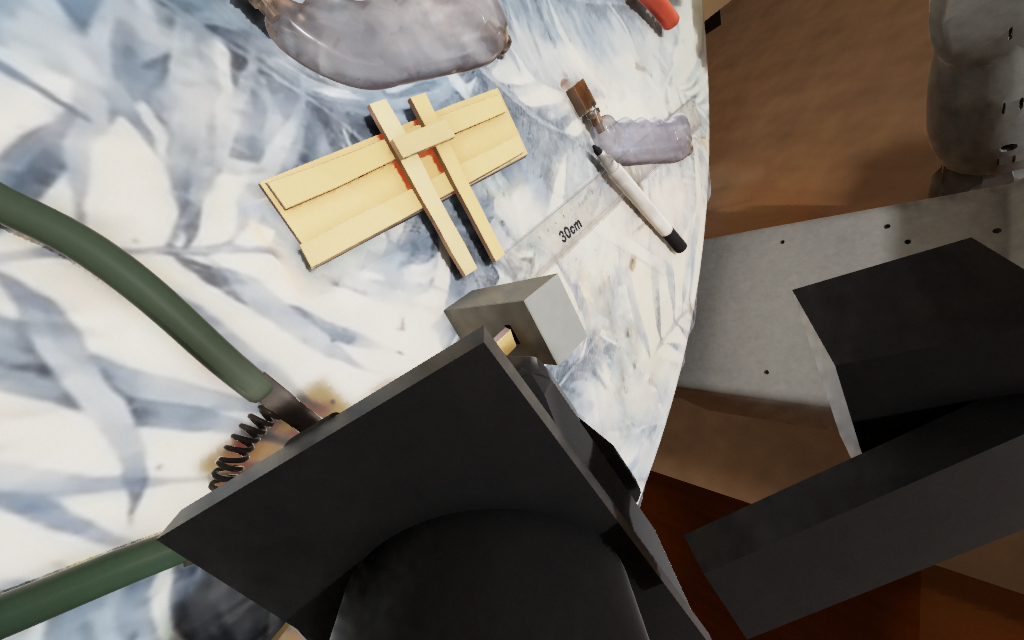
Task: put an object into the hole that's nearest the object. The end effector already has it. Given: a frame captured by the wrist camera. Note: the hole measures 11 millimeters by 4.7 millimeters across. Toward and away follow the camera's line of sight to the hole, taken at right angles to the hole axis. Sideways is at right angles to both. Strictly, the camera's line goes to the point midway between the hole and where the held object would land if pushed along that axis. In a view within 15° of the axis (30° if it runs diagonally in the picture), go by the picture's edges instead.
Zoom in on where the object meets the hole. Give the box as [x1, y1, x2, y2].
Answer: [450, 300, 550, 400]
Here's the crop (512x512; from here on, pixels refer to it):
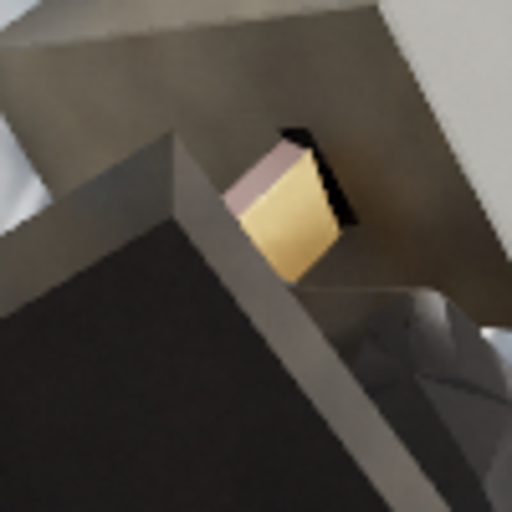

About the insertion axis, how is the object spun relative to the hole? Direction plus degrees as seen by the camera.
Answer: CW 16.8°

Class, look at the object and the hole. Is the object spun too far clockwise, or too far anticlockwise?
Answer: clockwise

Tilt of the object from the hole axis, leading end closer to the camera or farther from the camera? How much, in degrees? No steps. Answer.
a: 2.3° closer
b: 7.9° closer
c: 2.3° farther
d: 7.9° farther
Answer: b

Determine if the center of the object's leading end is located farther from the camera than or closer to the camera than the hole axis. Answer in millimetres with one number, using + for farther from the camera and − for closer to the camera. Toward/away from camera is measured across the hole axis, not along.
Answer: -0.1
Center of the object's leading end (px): (317, 185)
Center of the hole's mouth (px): (320, 178)
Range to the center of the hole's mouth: 17.9 cm
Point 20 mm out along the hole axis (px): (167, 308)

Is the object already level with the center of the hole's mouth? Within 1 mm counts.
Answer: Yes
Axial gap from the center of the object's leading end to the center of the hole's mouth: 0.8 mm
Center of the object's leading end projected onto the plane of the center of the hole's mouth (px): (323, 180)
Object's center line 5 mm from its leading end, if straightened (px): (280, 216)
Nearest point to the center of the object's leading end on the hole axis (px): (314, 183)
